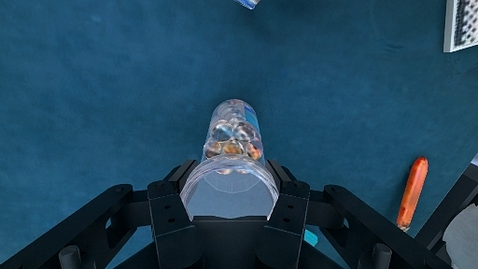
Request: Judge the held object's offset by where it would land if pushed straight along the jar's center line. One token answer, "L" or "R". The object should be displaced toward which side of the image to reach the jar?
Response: R
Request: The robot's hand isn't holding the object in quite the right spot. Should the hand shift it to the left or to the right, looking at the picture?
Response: It should shift it to the right.
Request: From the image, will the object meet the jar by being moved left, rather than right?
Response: No
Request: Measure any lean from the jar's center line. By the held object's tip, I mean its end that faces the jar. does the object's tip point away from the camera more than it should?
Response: yes
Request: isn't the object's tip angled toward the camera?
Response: no
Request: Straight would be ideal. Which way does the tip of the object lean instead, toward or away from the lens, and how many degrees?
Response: Away from the lens, 8°
